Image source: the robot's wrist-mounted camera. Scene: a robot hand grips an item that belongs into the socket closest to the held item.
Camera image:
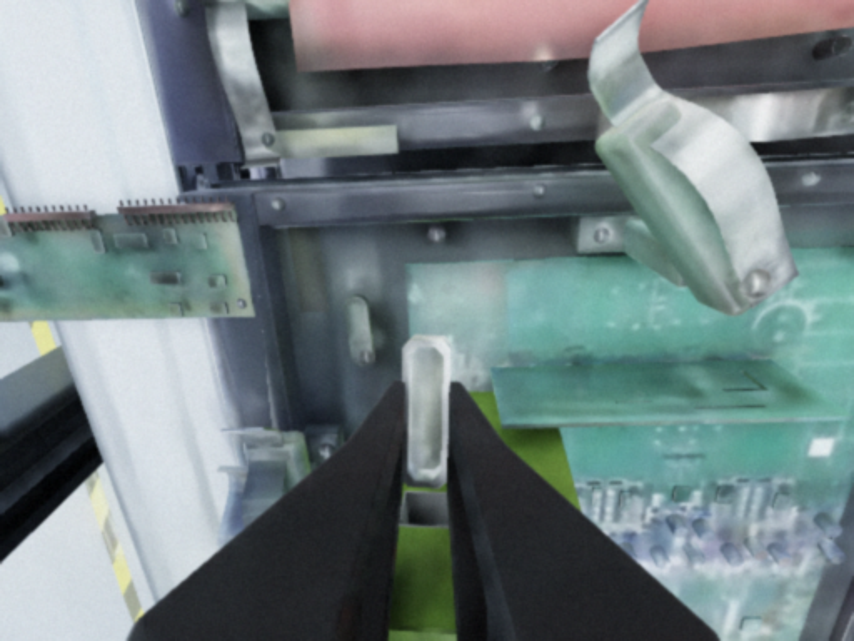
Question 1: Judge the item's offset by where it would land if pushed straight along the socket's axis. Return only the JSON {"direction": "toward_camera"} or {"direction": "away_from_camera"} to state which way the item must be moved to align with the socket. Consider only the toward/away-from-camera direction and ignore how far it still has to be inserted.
{"direction": "away_from_camera"}
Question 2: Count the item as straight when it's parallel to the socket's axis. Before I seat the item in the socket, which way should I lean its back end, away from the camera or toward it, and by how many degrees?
Toward the camera, by 15 degrees.
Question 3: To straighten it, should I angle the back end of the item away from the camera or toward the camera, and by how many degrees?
Toward the camera, 15 degrees
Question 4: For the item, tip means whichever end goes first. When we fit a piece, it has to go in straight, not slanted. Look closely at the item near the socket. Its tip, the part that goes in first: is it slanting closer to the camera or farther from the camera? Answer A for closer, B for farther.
A
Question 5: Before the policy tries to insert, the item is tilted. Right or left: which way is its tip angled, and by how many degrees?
Left, 4 degrees
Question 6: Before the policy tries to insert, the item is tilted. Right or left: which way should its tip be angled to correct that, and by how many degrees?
Right, 4 degrees
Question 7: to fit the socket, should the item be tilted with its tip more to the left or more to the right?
right
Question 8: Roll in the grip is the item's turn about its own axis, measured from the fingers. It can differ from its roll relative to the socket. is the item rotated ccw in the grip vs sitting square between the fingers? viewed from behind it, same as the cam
no
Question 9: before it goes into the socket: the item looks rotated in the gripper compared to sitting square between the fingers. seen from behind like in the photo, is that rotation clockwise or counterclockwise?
clockwise
